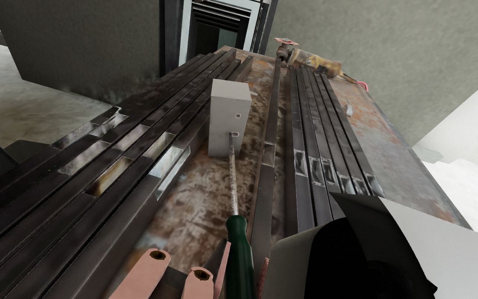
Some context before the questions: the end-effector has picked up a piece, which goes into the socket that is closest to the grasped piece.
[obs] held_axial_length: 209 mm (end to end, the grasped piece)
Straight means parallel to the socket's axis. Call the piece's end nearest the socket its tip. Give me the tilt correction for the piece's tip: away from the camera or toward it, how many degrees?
Toward the camera, 2.1°

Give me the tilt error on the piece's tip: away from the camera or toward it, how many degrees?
Away from the camera, 2.1°

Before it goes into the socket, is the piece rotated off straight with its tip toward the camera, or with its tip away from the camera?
It's rotated with its tip away from the camera.

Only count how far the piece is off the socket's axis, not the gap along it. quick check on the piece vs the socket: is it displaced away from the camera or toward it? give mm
toward the camera, 4.2 mm

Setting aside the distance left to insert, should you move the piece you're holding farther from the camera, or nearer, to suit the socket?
Farther

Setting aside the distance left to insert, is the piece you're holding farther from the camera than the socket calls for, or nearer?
Nearer

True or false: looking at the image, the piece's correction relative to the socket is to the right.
True

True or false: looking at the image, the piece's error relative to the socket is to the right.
False
